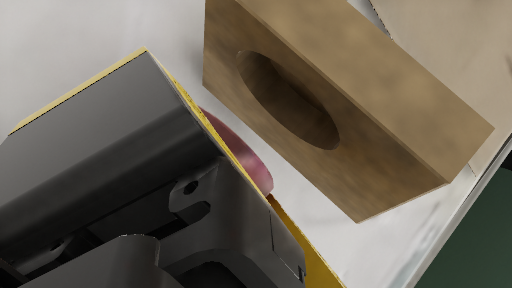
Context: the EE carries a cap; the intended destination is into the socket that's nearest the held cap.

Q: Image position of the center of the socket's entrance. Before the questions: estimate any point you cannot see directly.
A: (286, 101)
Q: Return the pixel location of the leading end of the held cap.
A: (229, 144)
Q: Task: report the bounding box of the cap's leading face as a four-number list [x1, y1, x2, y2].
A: [183, 99, 276, 187]
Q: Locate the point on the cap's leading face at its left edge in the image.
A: (183, 101)
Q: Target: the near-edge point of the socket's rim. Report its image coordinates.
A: (303, 84)
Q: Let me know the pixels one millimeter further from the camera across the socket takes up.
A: 1.3
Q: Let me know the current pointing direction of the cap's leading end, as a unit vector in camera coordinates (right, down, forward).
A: [0.66, -0.71, 0.23]
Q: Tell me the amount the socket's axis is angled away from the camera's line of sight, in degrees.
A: 71.1°
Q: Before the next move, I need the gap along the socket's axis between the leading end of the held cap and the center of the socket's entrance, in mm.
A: 17.4 mm
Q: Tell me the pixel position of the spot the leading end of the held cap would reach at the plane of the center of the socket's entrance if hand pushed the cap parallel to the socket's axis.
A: (273, 98)
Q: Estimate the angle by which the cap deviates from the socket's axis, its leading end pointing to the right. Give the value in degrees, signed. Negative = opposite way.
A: -0.6
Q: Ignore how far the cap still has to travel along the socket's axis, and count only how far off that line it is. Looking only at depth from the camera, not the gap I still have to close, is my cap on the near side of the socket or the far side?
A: It's on the far side.
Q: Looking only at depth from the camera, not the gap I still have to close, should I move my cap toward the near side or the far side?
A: Toward the near side.
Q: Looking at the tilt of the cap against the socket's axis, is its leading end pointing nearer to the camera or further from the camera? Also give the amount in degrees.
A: Nearer, 0.8°
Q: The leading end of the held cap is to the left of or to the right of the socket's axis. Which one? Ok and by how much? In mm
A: Left, 3.0 mm
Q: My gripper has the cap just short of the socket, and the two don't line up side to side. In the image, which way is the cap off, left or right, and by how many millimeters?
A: Left, 3.0 mm
